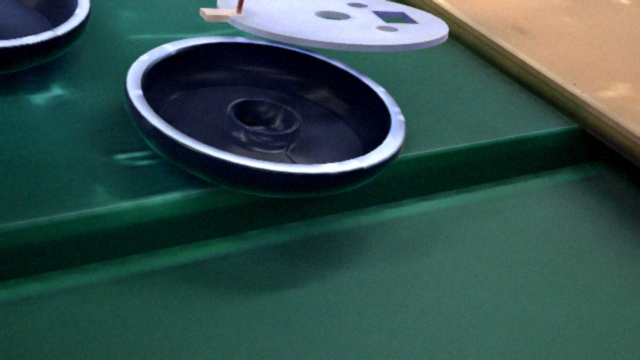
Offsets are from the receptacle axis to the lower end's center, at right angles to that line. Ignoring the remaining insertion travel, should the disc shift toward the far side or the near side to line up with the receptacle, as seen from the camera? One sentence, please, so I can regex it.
It should shift toward the near side.

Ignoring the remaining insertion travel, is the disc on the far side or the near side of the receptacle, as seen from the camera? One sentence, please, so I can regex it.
It is on the far side.

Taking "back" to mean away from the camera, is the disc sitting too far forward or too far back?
too far back

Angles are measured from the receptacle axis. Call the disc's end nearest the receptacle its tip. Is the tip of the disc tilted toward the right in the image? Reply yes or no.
yes

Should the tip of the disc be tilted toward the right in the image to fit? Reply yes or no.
no

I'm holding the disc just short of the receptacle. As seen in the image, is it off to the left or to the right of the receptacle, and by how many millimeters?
To the right, 9.6 mm

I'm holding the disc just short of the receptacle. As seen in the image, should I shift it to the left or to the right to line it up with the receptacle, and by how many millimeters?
To the left, 9.6 mm

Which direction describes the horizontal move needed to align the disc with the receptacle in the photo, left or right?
Left

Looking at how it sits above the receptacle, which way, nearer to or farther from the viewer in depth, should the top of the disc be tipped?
Toward the viewer

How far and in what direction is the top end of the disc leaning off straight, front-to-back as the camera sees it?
9° away from the camera
